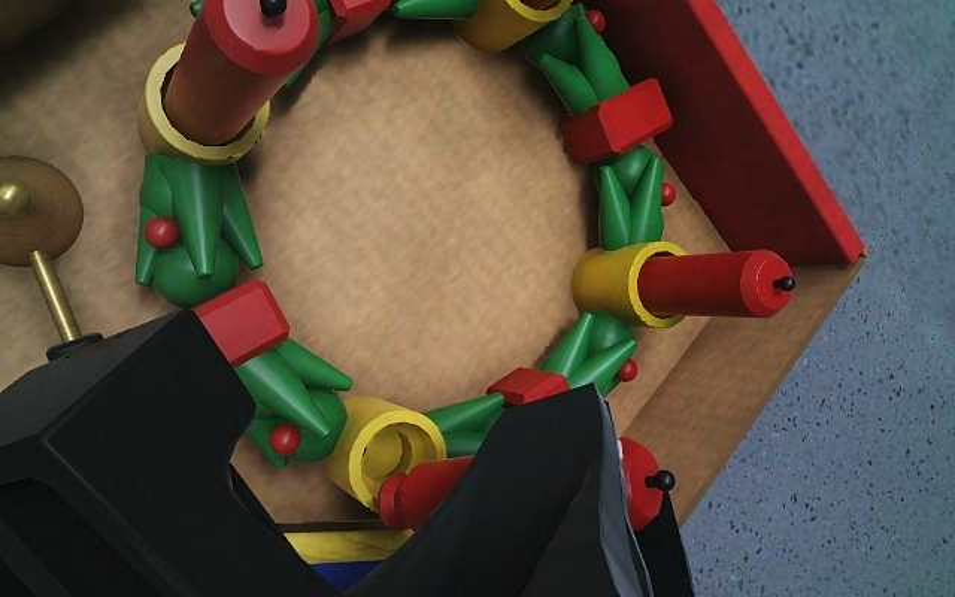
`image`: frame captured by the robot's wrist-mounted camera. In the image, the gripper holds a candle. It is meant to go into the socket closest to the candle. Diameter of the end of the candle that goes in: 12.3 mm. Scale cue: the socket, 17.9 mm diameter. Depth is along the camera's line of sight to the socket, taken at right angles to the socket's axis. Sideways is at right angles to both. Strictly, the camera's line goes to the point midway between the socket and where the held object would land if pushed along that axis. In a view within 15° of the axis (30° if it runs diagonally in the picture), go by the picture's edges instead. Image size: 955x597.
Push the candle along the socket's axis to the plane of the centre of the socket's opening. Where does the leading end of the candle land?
[386, 497]
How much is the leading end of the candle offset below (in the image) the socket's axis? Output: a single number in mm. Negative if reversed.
7.9
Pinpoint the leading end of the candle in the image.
[394, 502]
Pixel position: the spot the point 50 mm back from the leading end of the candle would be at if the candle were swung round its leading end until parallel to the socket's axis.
[507, 577]
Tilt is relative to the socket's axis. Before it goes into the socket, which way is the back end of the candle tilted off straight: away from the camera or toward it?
The back end is tilted 15° away from the camera.
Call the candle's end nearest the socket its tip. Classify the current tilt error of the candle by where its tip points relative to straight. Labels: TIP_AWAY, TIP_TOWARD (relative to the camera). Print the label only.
TIP_TOWARD
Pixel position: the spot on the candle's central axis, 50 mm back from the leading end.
[592, 486]
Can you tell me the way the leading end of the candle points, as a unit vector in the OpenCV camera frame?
[-0.78, 0.22, 0.59]
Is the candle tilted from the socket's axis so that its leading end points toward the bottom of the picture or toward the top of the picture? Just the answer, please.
down
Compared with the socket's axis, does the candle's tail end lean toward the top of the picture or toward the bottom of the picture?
up
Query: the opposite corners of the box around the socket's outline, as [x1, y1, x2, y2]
[361, 422, 436, 503]
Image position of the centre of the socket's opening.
[399, 463]
